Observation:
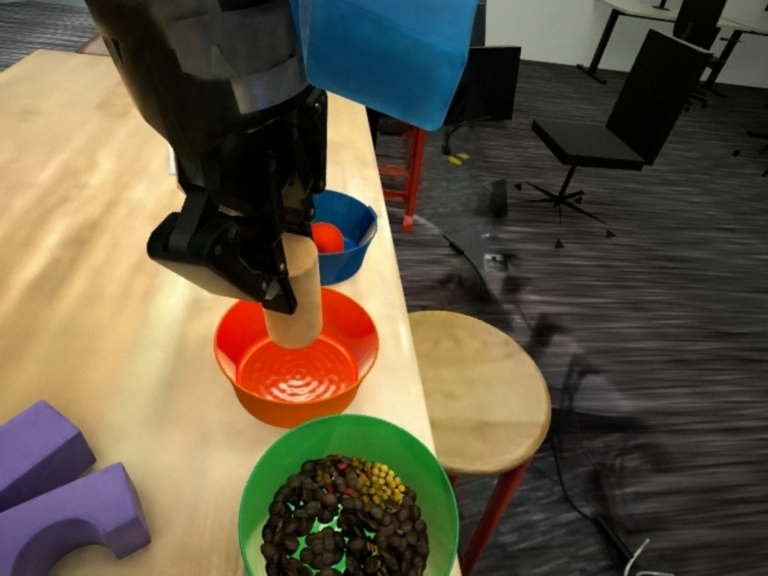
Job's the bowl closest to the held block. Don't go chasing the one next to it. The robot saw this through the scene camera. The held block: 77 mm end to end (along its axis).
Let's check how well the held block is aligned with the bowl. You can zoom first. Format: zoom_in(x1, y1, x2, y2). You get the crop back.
zoom_in(100, 240, 430, 570)
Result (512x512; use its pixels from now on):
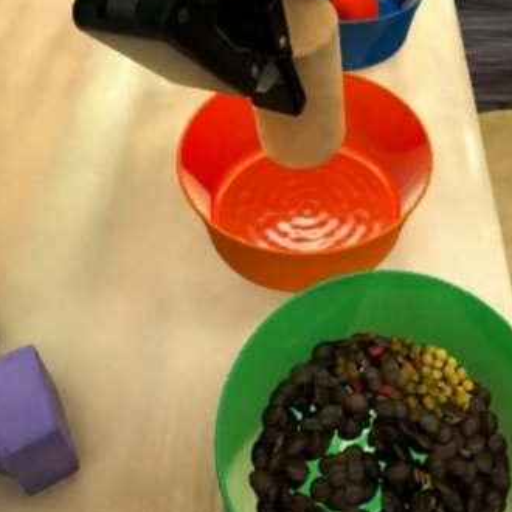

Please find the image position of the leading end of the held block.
(303, 133)

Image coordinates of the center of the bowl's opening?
(309, 148)

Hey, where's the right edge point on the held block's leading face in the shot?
(345, 131)

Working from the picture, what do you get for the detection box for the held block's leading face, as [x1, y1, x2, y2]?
[260, 99, 345, 170]

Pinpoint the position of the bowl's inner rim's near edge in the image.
(307, 251)

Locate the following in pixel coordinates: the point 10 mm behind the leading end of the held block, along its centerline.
(300, 121)

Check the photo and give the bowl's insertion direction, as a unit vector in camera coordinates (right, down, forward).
[-0.14, 0.75, 0.65]

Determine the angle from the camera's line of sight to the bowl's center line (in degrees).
42.6 degrees

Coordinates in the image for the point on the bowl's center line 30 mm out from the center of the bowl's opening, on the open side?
(310, 103)

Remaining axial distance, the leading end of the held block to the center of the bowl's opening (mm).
18.7 mm

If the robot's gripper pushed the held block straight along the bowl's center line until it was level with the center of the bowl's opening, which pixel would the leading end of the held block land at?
(302, 161)

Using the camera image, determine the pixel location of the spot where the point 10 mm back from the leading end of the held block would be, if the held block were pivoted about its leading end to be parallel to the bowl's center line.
(303, 118)

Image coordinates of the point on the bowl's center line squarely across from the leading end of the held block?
(310, 121)

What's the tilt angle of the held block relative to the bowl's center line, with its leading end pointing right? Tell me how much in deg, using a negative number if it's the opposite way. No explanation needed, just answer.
5.8

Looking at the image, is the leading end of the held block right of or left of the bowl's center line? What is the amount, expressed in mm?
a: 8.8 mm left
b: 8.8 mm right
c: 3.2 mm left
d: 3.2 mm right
c

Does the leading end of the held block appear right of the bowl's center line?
no

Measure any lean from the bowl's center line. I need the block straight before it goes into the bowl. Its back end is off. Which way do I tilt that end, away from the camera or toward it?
Away from the camera.

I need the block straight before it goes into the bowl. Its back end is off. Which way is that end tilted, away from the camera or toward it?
Toward the camera.

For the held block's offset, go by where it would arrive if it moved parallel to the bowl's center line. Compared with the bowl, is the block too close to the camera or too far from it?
Too close

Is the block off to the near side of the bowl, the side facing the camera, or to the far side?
near

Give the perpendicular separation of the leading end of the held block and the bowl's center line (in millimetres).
8.6 mm
